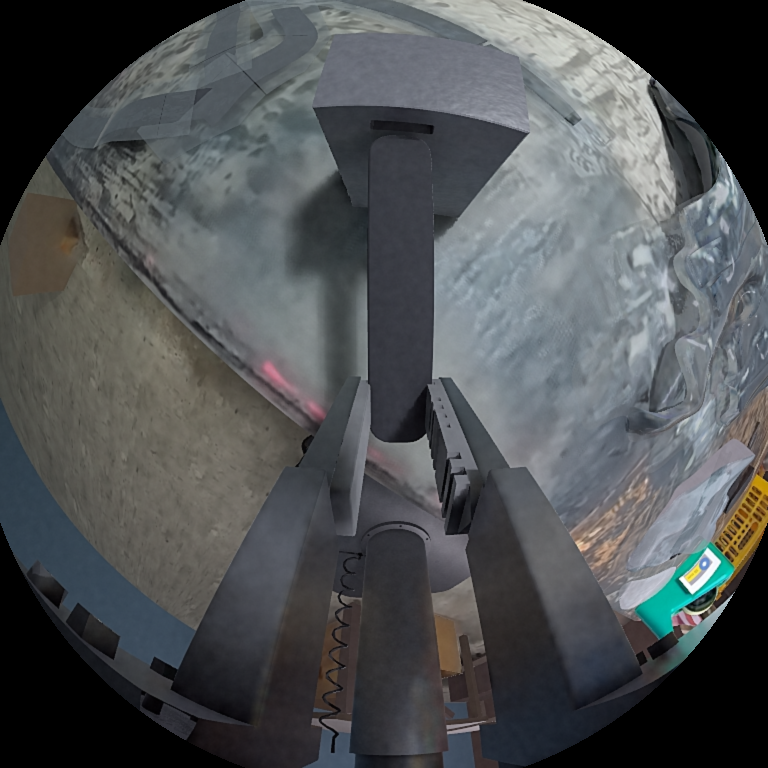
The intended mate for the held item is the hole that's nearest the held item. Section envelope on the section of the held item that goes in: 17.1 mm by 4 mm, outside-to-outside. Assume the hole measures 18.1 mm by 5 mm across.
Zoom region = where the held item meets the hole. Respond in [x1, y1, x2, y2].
[300, 100, 550, 350]
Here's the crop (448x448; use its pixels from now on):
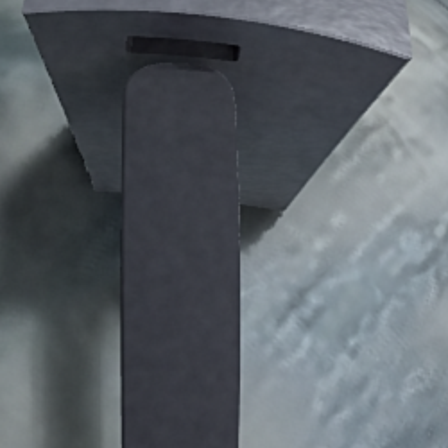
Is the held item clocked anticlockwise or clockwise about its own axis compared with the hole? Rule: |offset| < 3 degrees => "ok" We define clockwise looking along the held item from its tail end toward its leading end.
ok
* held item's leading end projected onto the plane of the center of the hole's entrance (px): (179, 53)
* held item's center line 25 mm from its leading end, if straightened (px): (164, 201)
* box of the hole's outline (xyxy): [123, 35, 242, 62]
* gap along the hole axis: 3.4 mm
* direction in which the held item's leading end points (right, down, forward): [0.00, -0.97, -0.25]
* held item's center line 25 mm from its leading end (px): (179, 201)
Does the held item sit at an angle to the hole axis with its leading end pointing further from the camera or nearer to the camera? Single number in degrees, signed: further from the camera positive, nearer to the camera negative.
+1
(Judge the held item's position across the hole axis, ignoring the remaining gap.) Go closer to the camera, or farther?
Closer.
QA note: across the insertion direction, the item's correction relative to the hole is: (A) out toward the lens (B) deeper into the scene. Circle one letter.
A
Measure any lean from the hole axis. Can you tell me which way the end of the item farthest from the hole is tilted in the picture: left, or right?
Right
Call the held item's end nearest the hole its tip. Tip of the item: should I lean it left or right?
Right.
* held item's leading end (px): (178, 68)
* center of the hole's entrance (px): (182, 47)
